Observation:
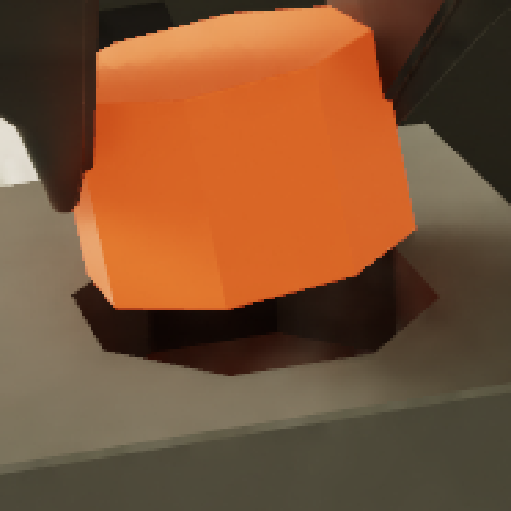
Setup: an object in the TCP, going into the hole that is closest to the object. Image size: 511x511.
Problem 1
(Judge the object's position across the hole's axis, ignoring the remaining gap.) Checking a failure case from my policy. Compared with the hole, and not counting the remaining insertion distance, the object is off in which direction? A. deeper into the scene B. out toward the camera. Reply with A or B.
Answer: A

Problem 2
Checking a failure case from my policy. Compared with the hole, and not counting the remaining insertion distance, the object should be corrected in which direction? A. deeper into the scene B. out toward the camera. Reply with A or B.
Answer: B

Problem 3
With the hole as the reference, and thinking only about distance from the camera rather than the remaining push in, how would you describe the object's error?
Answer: Further from the camera than the target

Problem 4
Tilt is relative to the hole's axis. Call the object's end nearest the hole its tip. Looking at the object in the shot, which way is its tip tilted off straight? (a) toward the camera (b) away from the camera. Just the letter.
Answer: a

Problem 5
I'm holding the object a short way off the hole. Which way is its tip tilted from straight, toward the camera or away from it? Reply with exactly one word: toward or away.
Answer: toward

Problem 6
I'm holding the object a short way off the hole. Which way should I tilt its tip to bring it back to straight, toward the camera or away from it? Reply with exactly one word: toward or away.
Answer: away

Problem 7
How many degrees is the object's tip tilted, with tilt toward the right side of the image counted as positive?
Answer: 8°
